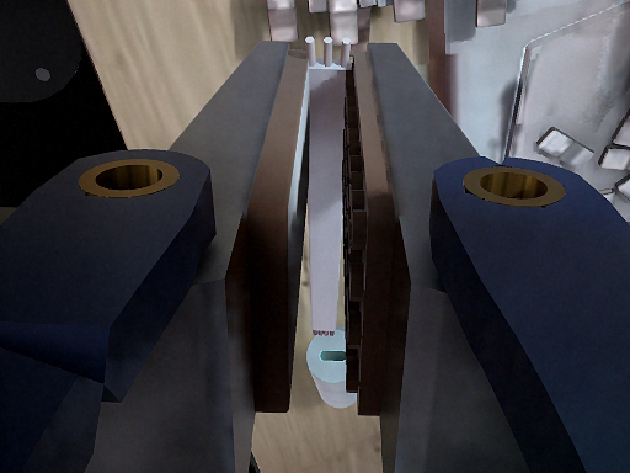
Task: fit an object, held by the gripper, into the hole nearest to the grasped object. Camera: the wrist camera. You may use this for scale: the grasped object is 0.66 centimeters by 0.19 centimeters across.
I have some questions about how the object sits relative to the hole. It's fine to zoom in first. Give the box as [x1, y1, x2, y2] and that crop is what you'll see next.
[260, 270, 390, 400]
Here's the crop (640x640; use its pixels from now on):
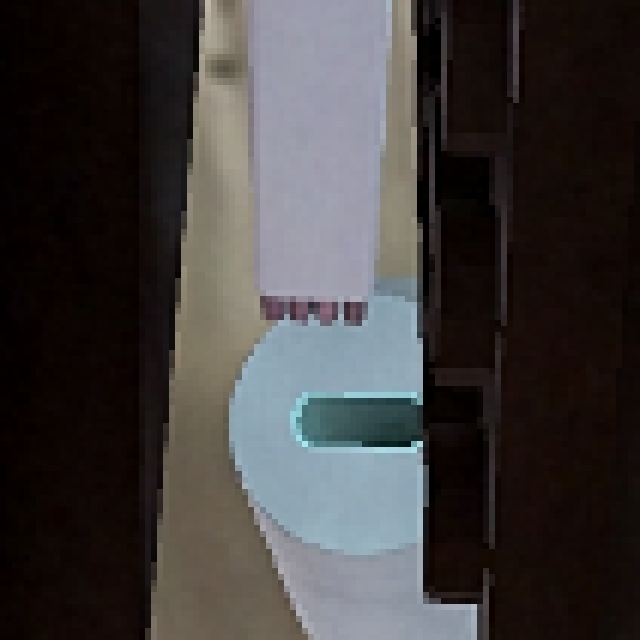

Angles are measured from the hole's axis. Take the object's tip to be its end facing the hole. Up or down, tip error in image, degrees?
Down 6°

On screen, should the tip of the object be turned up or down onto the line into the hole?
up

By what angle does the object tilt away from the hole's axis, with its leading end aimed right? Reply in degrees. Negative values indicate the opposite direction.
-4

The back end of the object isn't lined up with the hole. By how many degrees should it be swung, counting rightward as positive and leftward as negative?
-4°

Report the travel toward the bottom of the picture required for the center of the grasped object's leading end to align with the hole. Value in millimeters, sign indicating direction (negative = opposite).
2

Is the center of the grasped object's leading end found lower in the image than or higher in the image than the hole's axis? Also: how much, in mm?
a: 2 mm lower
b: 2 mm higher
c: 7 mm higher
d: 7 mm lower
b

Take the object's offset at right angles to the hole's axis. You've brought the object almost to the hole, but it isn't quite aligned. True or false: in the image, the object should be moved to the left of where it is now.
False
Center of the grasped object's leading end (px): (313, 313)
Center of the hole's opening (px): (361, 421)
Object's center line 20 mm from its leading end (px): (315, 176)
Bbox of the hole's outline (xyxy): [297, 395, 425, 446]
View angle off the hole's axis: 12°
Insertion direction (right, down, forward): [0.07, 0.37, 0.93]
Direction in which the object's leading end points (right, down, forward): [0.01, 0.47, 0.88]
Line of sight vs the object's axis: 20°

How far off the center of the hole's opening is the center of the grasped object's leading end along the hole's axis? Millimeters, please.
Unclear from nearly end-on: probably 15 to 36 mm. A look from the side would settle it.
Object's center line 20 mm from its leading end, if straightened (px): (289, 218)
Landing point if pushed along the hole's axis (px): (332, 384)
